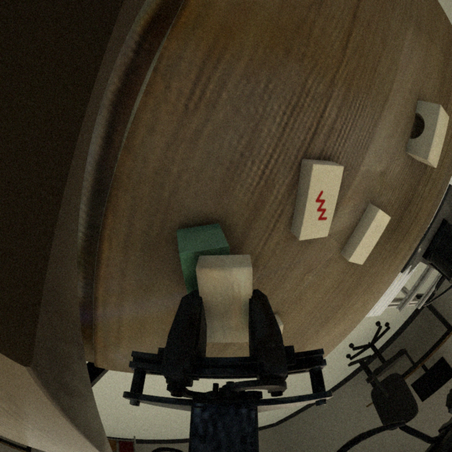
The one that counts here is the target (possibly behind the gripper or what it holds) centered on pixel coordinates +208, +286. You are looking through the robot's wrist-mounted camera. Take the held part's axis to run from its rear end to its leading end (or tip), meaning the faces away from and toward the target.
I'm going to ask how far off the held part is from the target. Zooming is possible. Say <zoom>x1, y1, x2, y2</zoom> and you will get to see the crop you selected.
<zoom>140, 230, 280, 370</zoom>
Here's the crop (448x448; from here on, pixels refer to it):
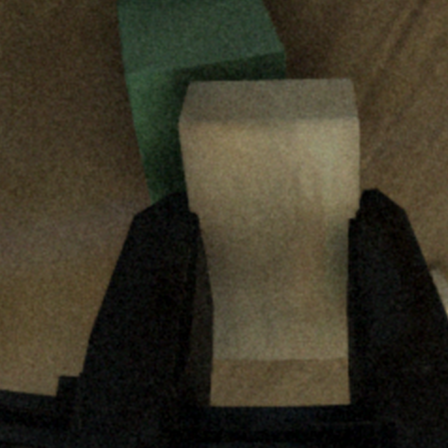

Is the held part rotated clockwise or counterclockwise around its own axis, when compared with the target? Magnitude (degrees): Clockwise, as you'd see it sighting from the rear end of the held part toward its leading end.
0°

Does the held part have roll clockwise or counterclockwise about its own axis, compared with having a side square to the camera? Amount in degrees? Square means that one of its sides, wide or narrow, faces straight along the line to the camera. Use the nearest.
counterclockwise, 4°

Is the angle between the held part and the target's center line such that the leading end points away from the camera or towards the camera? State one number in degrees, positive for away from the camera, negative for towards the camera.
+12

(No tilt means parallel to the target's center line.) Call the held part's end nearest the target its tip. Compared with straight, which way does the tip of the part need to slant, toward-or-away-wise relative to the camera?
Toward the camera

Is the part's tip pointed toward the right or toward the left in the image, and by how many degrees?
Toward the right, 13°

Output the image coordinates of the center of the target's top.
x=220, y=180

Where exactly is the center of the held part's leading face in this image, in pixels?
x=279, y=210

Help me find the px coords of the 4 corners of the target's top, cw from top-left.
x=123, y=76, x=288, y=49, x=294, y=255, x=167, y=280

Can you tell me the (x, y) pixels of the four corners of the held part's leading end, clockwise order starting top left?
x=188, y=80, x=355, y=74, x=352, y=309, x=218, y=312

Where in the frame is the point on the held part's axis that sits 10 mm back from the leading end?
x=278, y=242

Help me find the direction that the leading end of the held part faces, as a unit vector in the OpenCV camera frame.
[0.02, -0.35, 0.94]

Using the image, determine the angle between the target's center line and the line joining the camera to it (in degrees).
45°

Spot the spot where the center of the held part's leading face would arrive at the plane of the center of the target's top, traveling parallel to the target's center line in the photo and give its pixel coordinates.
x=266, y=173

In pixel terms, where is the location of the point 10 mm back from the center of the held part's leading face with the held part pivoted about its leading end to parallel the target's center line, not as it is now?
x=292, y=246
